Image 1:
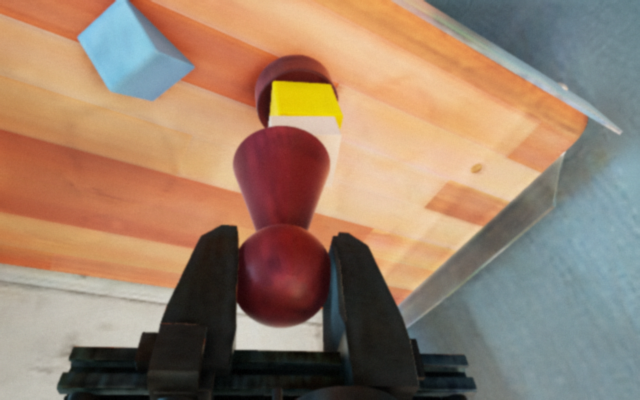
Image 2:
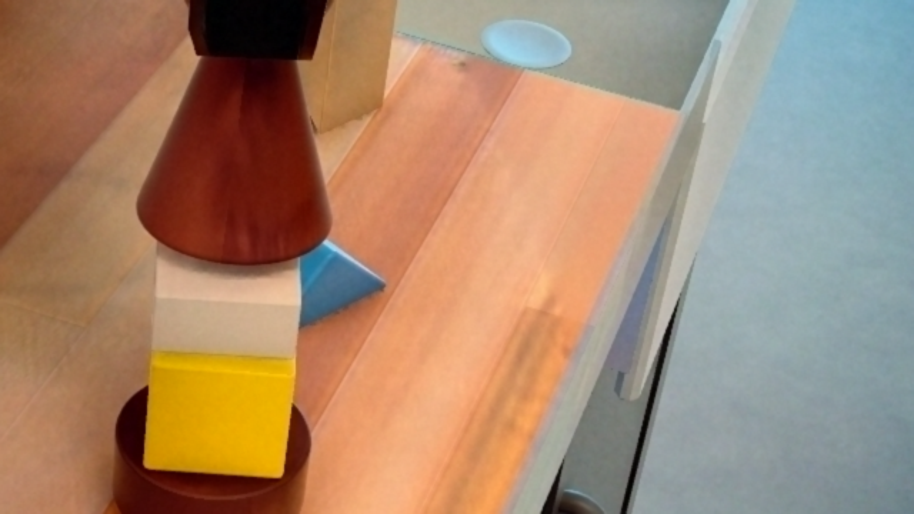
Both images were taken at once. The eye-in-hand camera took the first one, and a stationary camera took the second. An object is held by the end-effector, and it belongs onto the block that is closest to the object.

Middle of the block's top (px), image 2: (228, 255)
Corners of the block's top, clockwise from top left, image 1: (271, 134), (342, 134), (332, 187), (268, 189)
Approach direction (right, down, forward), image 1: [-0.17, -0.69, 0.70]
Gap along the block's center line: 2.4 mm
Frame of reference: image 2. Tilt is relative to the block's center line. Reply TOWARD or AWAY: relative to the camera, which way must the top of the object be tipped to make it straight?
TOWARD
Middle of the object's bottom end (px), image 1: (282, 165)
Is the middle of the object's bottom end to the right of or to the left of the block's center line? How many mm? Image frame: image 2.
0.4 mm right
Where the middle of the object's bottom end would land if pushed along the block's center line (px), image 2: (233, 227)
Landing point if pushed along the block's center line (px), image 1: (281, 161)
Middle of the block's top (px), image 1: (304, 163)
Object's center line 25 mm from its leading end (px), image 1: (282, 208)
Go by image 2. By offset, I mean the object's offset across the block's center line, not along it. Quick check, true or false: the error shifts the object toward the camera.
False
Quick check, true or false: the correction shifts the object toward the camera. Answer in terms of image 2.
True
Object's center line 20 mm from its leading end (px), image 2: (242, 129)
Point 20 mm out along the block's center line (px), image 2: (236, 172)
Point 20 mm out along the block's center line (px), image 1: (311, 195)
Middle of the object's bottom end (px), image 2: (234, 217)
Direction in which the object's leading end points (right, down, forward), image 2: [-0.13, 0.86, 0.50]
